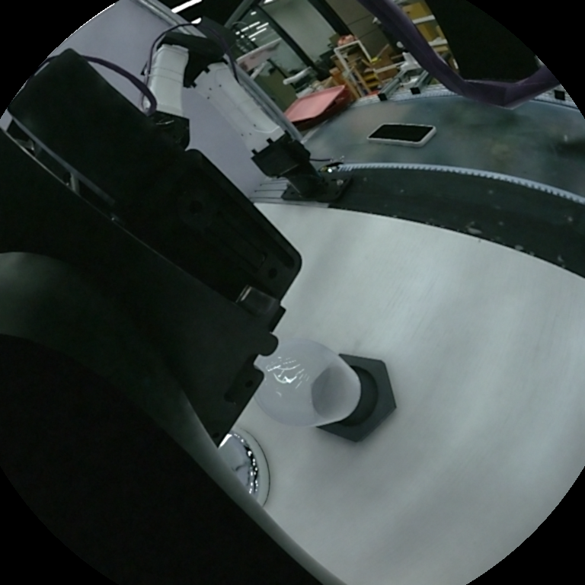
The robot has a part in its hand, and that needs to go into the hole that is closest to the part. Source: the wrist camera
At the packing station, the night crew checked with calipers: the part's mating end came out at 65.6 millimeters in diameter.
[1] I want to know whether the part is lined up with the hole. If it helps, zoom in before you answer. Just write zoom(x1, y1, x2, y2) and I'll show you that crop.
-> zoom(240, 310, 430, 500)
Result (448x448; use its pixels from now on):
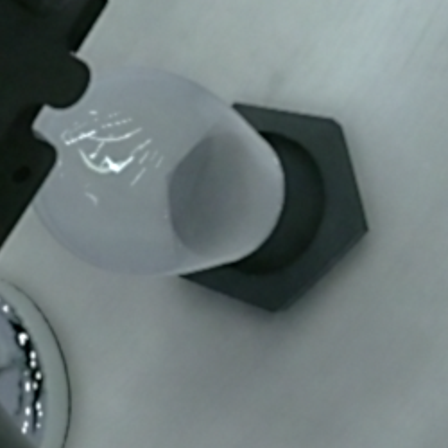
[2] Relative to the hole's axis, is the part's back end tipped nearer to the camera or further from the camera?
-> further
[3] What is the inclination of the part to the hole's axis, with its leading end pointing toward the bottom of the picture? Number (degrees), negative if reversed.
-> 0
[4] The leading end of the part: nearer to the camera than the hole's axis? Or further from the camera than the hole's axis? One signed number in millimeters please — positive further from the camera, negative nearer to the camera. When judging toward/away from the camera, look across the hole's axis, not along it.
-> 14
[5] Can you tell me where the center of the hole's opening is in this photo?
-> (254, 202)
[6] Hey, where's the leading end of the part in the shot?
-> (220, 194)
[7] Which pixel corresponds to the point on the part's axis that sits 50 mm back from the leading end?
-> (154, 175)
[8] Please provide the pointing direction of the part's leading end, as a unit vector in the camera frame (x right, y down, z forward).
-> [0.63, 0.47, 0.62]
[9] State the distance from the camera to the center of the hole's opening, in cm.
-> 25.5 cm
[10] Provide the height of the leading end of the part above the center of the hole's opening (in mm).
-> 7 mm
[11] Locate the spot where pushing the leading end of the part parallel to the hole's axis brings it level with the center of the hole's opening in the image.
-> (228, 196)
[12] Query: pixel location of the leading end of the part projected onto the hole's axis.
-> (247, 201)
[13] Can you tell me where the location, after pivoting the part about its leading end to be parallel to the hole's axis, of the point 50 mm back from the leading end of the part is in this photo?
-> (159, 177)
